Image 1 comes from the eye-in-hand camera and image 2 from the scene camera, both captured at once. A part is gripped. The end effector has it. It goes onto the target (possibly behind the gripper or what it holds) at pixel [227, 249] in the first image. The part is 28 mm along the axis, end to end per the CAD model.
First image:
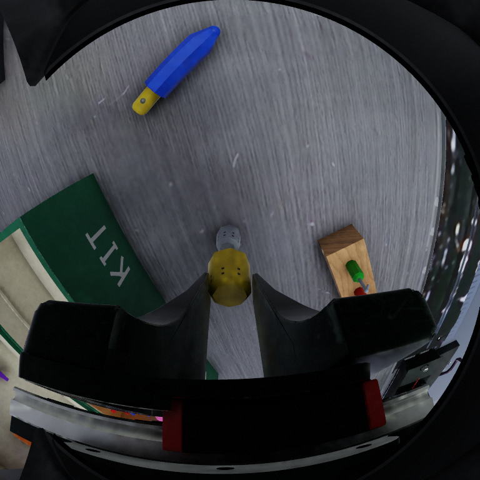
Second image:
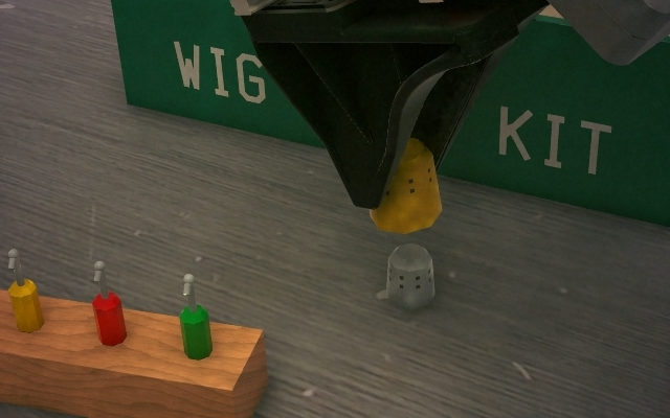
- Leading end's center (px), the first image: [229, 264]
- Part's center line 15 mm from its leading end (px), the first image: [229, 280]
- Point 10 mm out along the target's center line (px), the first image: [226, 256]
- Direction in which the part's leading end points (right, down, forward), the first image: [-0.05, -0.56, 0.83]
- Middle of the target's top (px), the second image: [410, 251]
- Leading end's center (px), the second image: [406, 214]
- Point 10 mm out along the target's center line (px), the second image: [410, 230]
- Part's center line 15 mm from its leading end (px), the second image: [401, 180]
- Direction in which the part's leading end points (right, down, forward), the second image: [0.14, 0.83, 0.54]
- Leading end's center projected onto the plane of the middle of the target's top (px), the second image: [406, 253]
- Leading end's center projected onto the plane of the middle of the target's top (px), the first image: [230, 249]
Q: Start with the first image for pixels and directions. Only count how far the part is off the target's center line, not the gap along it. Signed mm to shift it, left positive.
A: 2 mm
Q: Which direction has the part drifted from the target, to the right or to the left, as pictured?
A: It has drifted to the right.
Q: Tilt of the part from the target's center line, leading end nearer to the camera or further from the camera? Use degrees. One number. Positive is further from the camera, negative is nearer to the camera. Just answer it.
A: -5
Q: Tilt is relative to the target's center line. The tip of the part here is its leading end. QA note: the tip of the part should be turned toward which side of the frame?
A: Right
